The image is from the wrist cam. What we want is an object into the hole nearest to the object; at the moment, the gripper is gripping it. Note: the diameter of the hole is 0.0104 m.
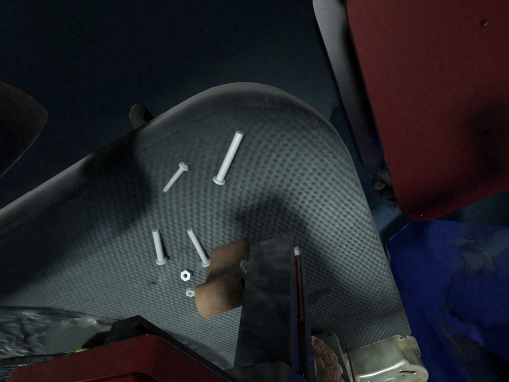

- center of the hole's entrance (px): x=244, y=286
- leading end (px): x=242, y=267
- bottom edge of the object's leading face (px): x=244, y=275
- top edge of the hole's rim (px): x=241, y=277
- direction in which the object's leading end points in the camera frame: [-0.86, 0.36, 0.37]
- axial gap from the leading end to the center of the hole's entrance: 2.8 mm
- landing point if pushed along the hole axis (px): x=237, y=269
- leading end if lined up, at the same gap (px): x=248, y=284
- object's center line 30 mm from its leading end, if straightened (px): x=291, y=249
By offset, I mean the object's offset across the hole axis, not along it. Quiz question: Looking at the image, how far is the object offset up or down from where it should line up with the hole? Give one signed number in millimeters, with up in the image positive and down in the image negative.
+9.8 mm
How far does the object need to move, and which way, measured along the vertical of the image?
9.8 mm toward the bottom
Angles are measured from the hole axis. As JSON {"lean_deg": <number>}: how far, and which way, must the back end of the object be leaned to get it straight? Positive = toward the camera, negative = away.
{"lean_deg": -13}
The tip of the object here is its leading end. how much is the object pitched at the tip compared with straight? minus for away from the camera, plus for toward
-13°
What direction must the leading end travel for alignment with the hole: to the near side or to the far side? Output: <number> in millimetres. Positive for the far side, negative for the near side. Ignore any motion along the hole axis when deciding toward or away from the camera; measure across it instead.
2.4
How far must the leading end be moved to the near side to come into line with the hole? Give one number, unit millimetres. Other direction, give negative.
-2.4
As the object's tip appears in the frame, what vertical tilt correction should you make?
Tip tilted down
